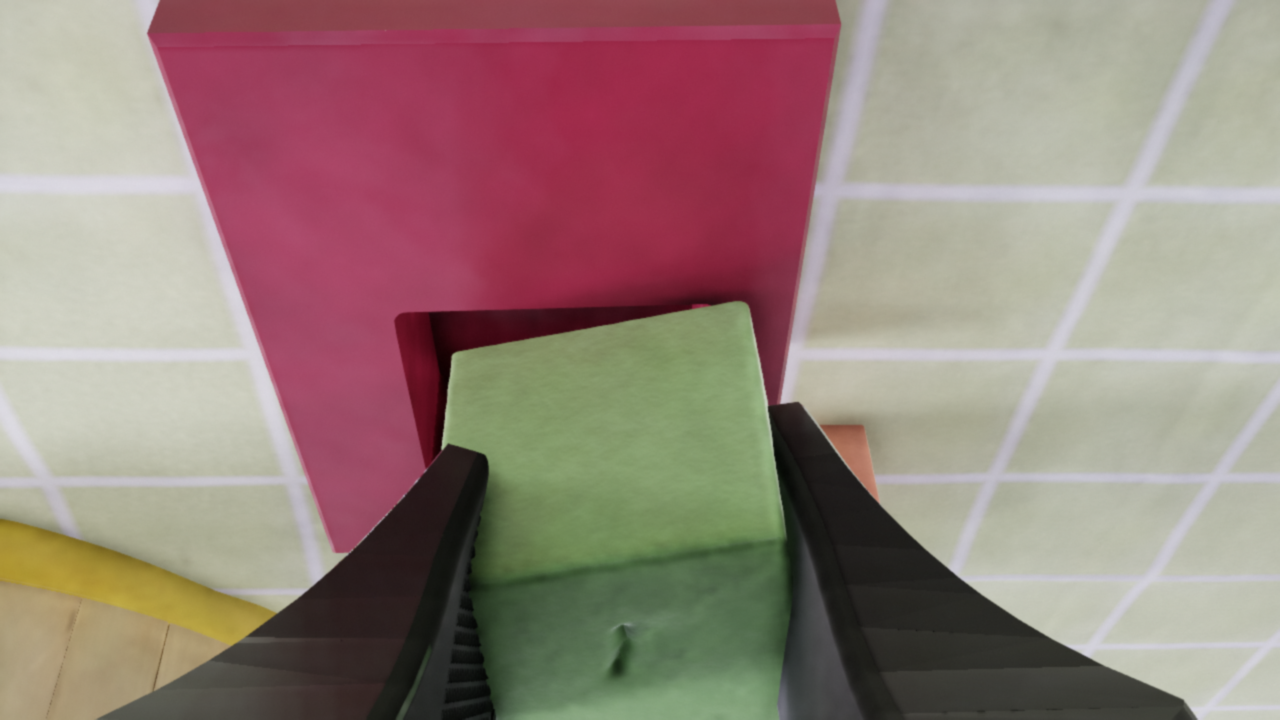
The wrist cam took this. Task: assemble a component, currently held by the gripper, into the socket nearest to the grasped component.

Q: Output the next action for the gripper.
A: Swing the component's tail end 5 degrees away from the viewer, pivoting on its leading end. Turn it 12 degrees clockwise, as seen from its tail end. Move the component 8.6 mm to the left and 5.5 mm away from the viewer. Then push it straight in.
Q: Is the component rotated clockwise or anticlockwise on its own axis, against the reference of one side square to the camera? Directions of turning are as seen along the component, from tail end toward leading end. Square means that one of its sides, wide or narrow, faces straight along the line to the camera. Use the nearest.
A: anticlockwise
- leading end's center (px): x=627, y=424
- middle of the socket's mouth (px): x=559, y=405
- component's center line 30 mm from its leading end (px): x=631, y=633
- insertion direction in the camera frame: [-0.04, -0.76, 0.64]
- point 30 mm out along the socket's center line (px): x=558, y=609
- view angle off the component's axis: 48 degrees
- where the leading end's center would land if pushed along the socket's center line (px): x=625, y=377
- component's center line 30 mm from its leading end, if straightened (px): x=635, y=645
